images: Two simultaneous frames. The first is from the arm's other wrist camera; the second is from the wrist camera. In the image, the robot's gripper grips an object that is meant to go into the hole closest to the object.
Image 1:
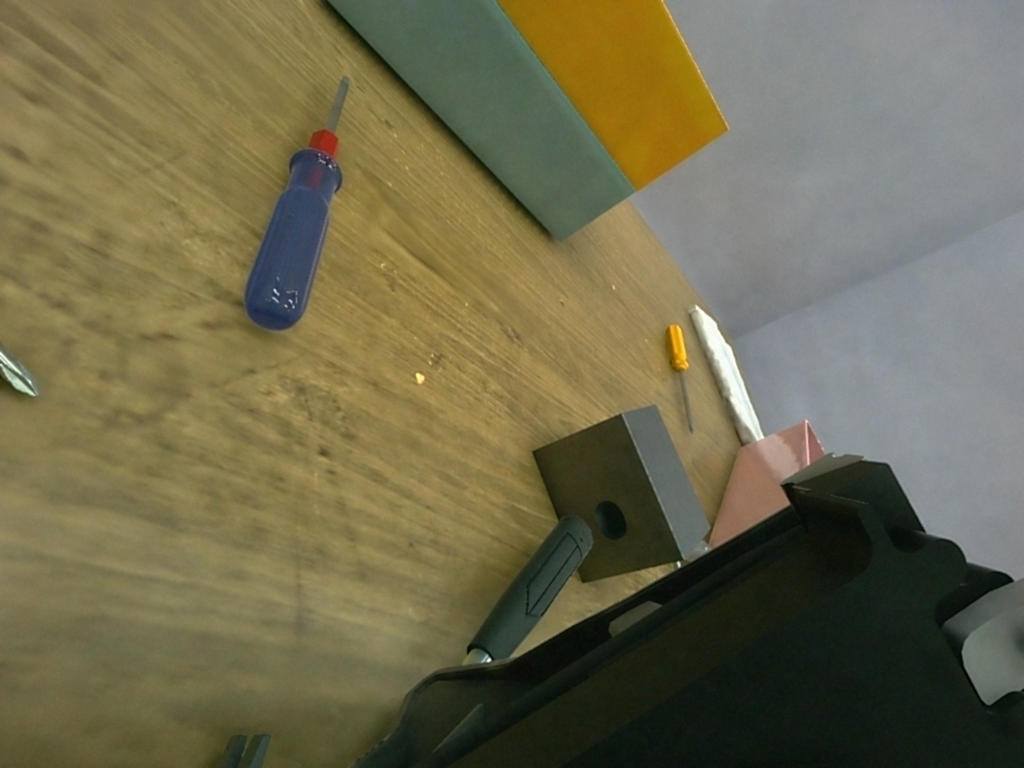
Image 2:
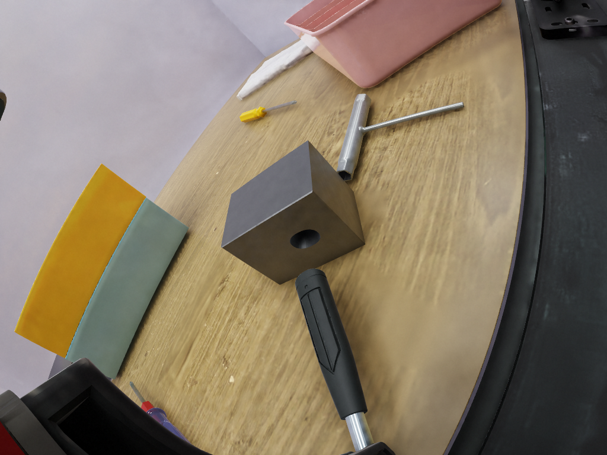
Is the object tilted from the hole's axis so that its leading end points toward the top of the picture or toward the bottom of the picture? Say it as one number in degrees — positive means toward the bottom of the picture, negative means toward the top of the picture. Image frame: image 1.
-12.0

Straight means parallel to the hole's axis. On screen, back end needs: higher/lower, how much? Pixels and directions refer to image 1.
Higher, 12.0°

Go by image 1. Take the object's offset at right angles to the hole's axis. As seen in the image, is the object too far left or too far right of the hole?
Too far left

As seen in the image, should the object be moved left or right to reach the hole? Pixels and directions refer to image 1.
Right

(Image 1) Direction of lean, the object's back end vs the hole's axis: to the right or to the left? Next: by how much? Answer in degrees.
3.6 deg right

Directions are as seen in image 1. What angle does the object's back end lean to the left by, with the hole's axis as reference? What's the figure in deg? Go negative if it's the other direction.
-3.6
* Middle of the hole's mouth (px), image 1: (610, 520)
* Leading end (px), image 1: (577, 531)
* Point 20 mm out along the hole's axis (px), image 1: (593, 532)
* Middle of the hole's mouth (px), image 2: (305, 239)
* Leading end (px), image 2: (309, 276)
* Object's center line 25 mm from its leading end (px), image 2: (320, 312)
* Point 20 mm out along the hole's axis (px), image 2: (306, 266)
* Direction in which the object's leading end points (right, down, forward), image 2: [-0.22, -0.63, 0.74]
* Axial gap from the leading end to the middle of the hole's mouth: 23 mm
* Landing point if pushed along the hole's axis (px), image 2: (307, 246)
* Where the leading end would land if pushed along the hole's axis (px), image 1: (597, 518)

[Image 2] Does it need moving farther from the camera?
No.
